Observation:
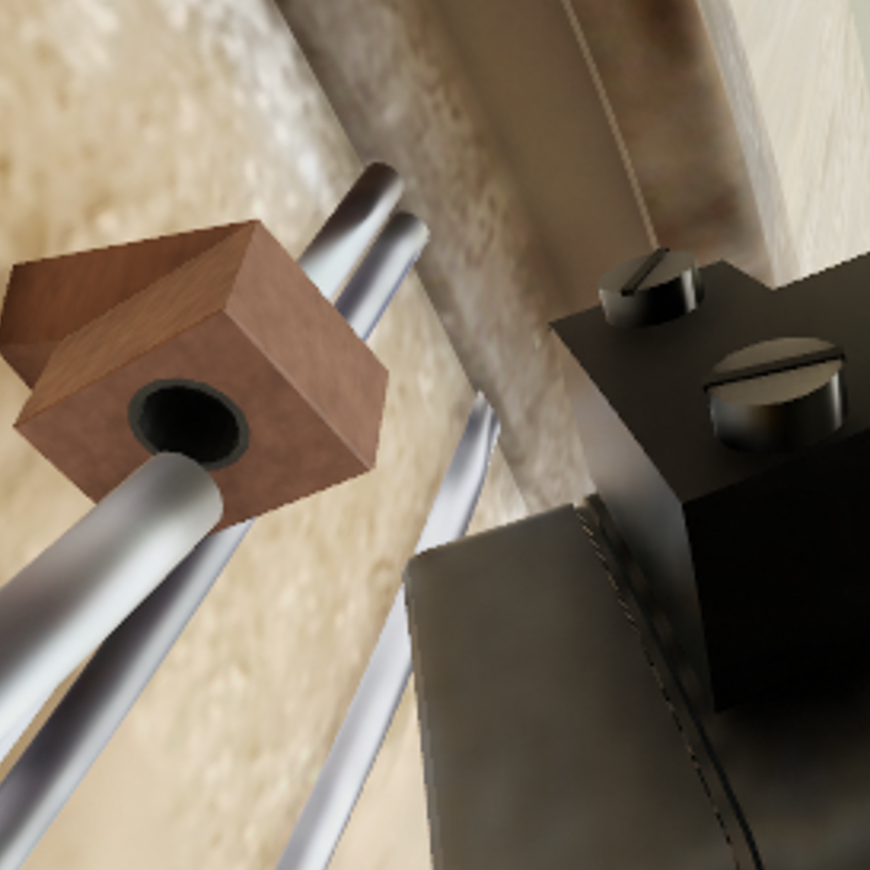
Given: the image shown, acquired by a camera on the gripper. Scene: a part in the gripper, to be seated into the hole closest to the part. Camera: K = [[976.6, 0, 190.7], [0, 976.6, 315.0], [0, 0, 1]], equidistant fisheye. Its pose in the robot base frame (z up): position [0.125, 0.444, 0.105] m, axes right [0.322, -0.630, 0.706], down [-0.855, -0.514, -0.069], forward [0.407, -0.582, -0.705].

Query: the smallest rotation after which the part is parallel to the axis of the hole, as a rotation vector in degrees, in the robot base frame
[9, 9, 16]
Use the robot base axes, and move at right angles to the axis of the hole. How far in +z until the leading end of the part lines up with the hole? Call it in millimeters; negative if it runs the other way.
-1
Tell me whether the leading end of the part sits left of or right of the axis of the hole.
right
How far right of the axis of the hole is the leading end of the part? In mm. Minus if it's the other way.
2
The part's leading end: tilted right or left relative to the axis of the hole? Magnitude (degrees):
20° right
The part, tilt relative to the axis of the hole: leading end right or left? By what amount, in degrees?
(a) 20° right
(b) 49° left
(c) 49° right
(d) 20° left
a
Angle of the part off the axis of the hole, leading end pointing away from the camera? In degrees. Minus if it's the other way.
4
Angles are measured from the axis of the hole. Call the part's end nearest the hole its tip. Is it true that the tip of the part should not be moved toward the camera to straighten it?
No
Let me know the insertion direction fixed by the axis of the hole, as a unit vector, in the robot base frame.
[0.90, -0.30, -0.33]
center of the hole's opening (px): (188, 426)
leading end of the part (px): (182, 492)
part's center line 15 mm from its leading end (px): (109, 561)
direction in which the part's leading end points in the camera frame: [0.53, -0.39, 0.75]
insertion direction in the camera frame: [0.25, -0.59, 0.77]
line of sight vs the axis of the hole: 46°
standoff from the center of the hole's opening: 11 mm
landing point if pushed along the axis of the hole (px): (203, 432)
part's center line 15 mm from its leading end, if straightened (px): (148, 588)
